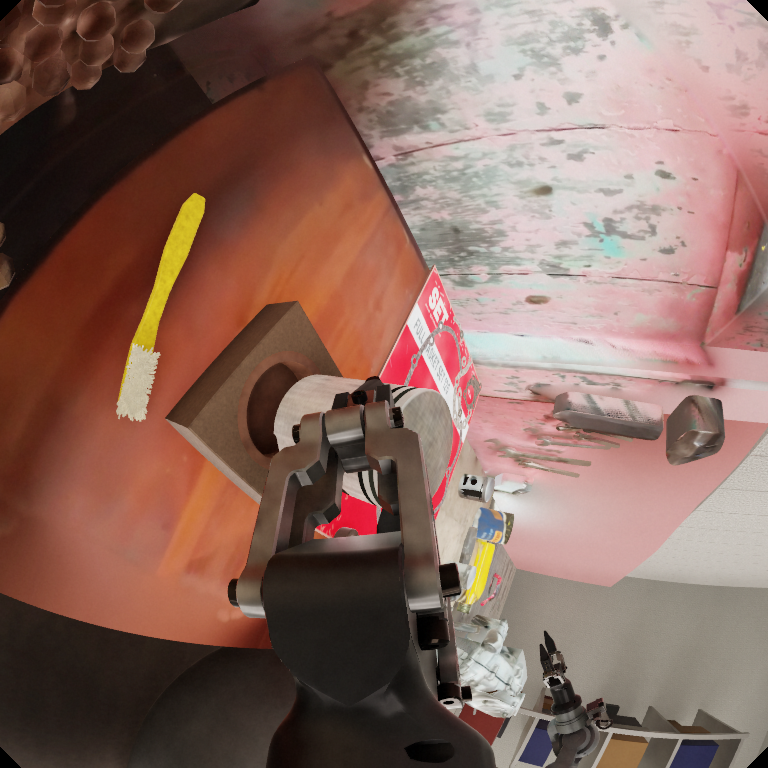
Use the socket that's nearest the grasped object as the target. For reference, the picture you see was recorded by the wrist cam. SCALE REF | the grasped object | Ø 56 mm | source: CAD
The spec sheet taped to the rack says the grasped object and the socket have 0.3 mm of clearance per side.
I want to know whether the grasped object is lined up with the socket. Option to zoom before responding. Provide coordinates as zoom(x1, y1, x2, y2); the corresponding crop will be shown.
zoom(180, 280, 460, 560)
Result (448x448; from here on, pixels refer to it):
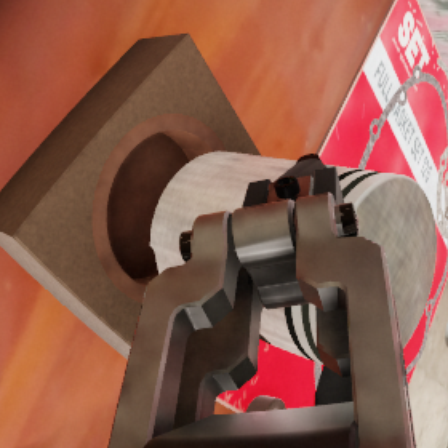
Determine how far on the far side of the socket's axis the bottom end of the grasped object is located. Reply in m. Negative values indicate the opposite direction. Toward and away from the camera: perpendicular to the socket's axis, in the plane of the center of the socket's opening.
0.0082
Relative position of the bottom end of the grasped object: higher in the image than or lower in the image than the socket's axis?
Lower
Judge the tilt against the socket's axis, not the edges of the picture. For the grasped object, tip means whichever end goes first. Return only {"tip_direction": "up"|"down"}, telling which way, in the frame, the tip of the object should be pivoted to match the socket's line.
{"tip_direction": "down"}
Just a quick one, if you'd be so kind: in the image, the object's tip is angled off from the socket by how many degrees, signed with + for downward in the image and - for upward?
-2°
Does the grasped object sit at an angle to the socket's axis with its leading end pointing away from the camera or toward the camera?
Away
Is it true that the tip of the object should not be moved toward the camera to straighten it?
No
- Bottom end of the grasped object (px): (217, 232)
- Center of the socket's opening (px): (172, 210)
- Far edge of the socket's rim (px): (225, 222)
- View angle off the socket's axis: 42°
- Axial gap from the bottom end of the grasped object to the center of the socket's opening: 0.0156 m
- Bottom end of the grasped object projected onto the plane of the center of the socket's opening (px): (186, 226)
